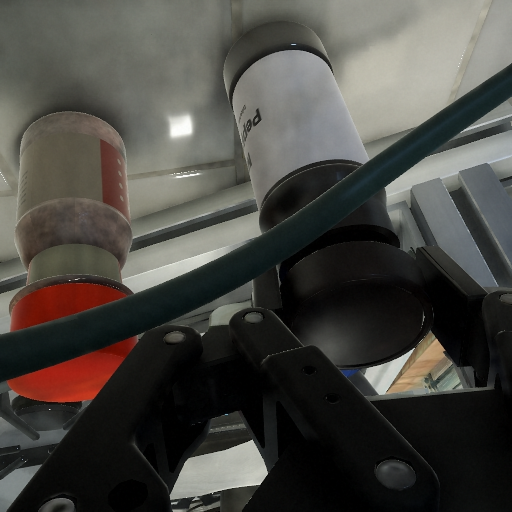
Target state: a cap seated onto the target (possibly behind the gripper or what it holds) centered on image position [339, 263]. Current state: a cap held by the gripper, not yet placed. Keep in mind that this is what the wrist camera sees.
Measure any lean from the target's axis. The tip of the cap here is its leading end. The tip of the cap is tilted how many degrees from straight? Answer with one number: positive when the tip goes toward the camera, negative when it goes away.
-14°

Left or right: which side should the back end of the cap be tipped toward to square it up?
Right

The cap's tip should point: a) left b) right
a
